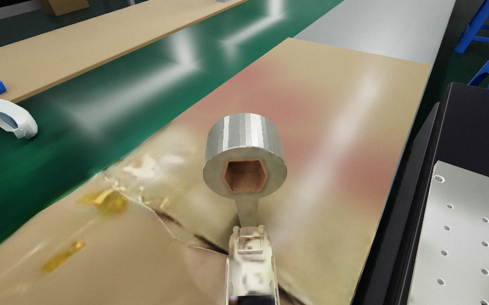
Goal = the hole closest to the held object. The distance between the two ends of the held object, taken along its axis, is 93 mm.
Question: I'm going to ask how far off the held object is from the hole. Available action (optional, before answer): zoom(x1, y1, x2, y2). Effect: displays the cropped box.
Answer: zoom(100, 55, 350, 305)
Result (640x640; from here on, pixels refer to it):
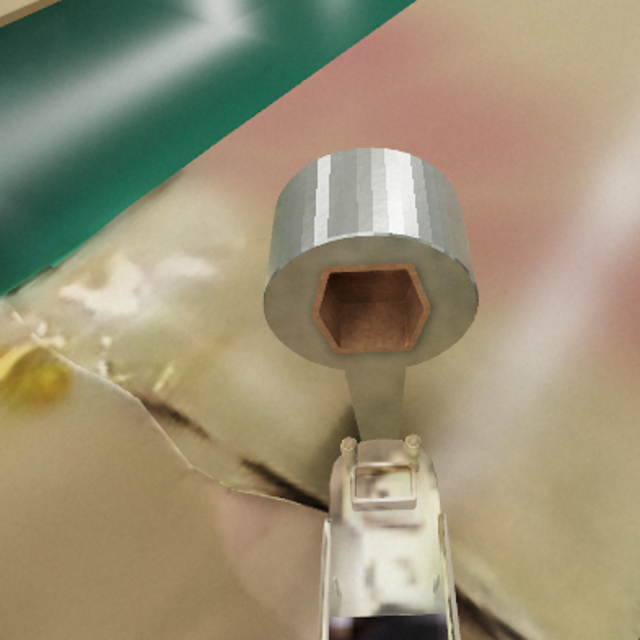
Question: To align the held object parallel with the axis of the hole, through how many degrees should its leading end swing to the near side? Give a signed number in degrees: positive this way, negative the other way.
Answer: -1.7
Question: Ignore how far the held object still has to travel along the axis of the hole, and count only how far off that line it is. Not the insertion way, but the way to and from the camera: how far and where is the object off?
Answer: 22 mm too far from the camera
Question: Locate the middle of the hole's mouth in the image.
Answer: [371, 311]
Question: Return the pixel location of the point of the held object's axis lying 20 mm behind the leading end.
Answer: [384, 513]
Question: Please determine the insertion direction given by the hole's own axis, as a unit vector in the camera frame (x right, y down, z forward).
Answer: [-0.02, -0.70, 0.71]
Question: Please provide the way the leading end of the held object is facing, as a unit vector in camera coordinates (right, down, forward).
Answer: [-0.02, -0.72, 0.69]
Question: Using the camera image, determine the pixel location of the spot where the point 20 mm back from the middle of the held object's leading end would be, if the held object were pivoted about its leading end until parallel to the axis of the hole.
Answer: [384, 512]
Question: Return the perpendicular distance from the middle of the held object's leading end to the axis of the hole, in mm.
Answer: 22 mm
